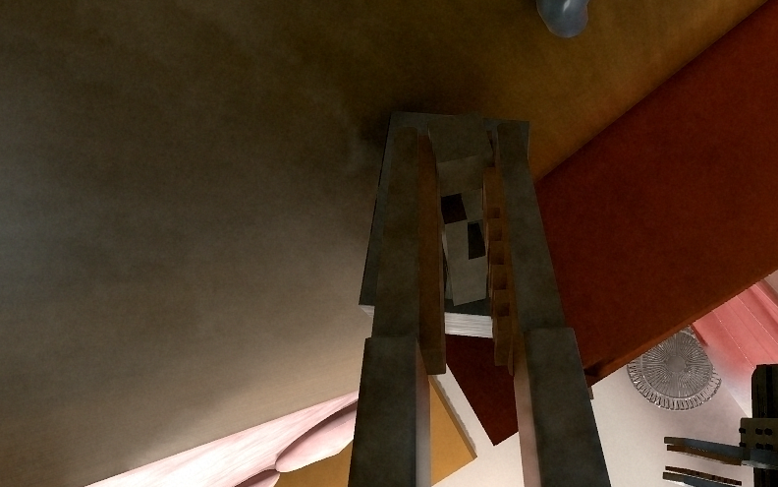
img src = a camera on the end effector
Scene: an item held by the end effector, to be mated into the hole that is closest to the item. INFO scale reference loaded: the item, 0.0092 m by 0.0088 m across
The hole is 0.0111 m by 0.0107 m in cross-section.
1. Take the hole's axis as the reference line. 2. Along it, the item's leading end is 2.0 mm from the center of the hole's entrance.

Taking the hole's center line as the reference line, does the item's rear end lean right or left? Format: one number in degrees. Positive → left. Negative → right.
0
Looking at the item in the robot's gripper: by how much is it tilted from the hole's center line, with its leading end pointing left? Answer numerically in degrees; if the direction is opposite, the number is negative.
0
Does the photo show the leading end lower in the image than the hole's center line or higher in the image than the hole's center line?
lower
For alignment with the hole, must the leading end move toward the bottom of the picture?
no
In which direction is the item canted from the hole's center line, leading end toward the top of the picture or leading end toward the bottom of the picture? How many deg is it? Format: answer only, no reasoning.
7° down
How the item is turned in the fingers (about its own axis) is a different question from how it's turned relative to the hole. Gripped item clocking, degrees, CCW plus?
+11°
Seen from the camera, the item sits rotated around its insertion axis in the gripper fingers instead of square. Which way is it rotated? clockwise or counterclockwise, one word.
counterclockwise
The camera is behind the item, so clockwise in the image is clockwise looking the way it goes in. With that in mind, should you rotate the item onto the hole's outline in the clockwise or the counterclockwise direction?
Rotate it in the clockwise direction.
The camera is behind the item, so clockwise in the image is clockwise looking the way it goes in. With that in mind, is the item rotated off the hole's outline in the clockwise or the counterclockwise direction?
It's rotated off in the counterclockwise direction.
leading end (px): (466, 287)
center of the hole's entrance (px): (465, 281)
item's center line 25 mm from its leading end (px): (464, 252)
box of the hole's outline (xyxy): [444, 262, 486, 301]
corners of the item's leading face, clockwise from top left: (447, 277), (477, 270), (485, 298), (454, 305)
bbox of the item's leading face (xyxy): [447, 270, 485, 305]
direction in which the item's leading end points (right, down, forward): [0.01, 0.47, 0.88]
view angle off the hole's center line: 13°
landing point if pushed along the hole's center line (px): (466, 289)
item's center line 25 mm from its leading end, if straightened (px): (464, 264)
